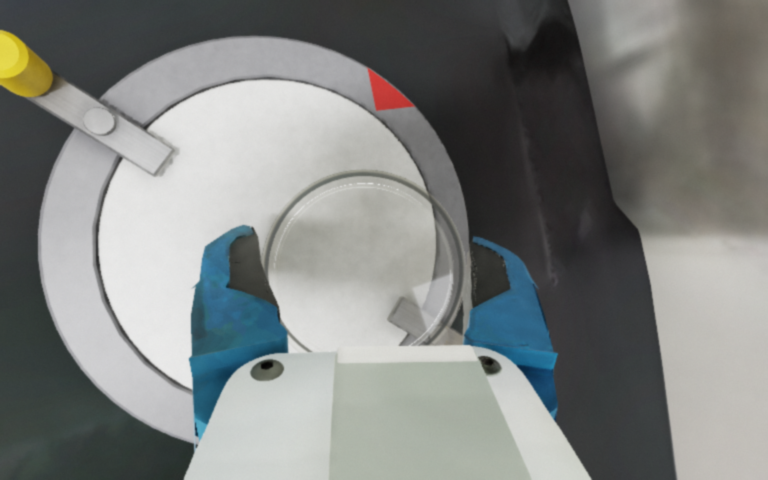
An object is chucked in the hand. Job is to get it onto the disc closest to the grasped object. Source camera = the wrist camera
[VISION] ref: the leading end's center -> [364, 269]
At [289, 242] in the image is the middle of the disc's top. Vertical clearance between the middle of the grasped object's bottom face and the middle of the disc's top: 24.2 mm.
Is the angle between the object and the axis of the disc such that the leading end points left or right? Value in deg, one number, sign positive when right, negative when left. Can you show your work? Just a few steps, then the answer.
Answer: Leading end at [364, 269]
10 mm back along its center line: [365, 267]
If it were straight, that would be at [370, 270]
The difference has a component of 5.5 px left
At about 2.05 px/mm, that's 5.5 / 2.05 = 2.7 mm
Its tail end leans asin(2.7 / 10) = 16° that way, so its leading end points right
=> +16

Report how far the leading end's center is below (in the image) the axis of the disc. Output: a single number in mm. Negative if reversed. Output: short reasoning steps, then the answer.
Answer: Leading end at [364, 269], disc at [289, 242]
Gap along the axis ≈ 24.2 mm
Pushed straight on, it lands at [352, 267]
Its miss has a component of 25.2 px down in the image
Scale that way ≈ 1.87 px/mm
Offset = 25.2 / 1.87 = 13.5 mm
=> +13.5

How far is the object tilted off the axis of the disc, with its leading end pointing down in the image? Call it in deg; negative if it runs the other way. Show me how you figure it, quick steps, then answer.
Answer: Leading end at [364, 269]
10 mm back along its center line: [365, 267]
If it were straight, that would be at [370, 270]
The difference has a component of 3.6 px up in the image
At about 2.14 px/mm, that's 3.6 / 2.14 = 1.7 mm
Its tail end leans asin(1.7 / 10) = 10° that way, so its leading end points down in the image
=> +10

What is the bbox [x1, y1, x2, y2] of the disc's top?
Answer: [98, 78, 435, 407]

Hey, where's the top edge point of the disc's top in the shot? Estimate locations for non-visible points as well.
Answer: [289, 79]

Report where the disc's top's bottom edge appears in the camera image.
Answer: [289, 406]
